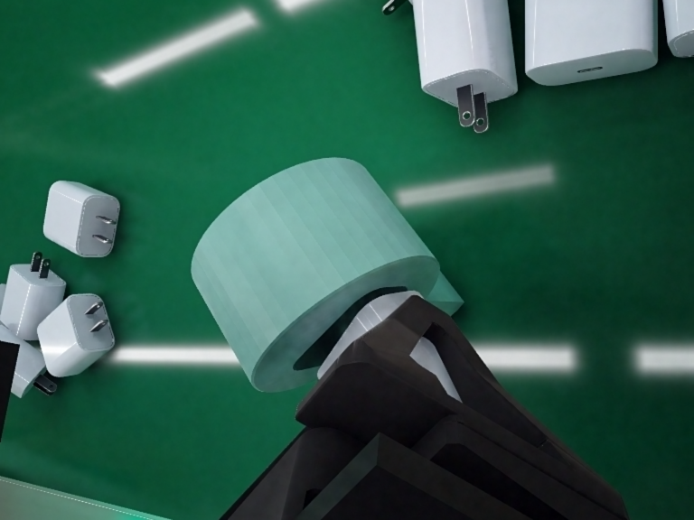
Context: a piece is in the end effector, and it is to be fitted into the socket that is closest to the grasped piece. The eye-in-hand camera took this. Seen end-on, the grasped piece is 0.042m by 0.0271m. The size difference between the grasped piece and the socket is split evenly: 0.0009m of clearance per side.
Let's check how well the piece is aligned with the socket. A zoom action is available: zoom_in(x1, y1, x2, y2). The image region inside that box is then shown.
zoom_in(270, 210, 490, 430)
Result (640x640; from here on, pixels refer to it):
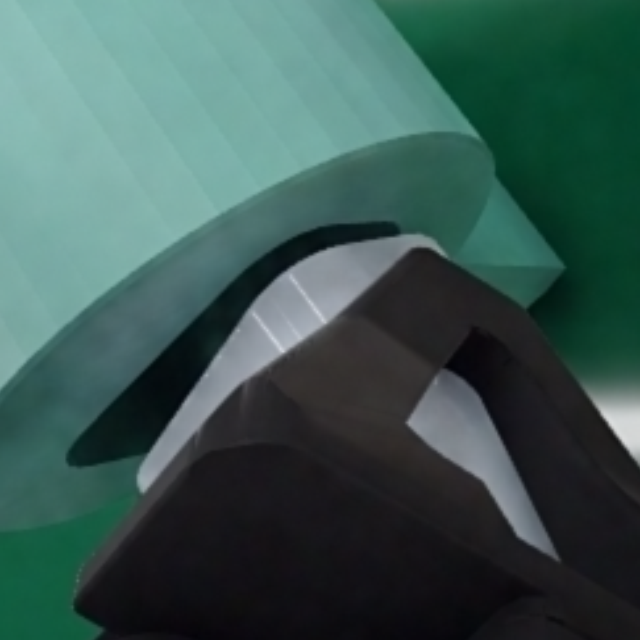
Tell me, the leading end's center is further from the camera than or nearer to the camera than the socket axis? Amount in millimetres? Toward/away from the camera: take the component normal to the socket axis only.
0 mm
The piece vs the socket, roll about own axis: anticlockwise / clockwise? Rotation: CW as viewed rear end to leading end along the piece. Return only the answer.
anticlockwise
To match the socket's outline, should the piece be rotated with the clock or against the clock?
with
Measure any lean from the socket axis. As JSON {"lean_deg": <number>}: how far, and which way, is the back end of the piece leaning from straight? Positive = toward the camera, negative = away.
{"lean_deg": 6}
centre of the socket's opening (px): (234, 346)
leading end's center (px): (281, 362)
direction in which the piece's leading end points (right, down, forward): [-0.52, -0.70, 0.48]
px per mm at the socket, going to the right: 8.9
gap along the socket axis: 5 mm
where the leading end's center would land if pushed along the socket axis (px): (258, 328)
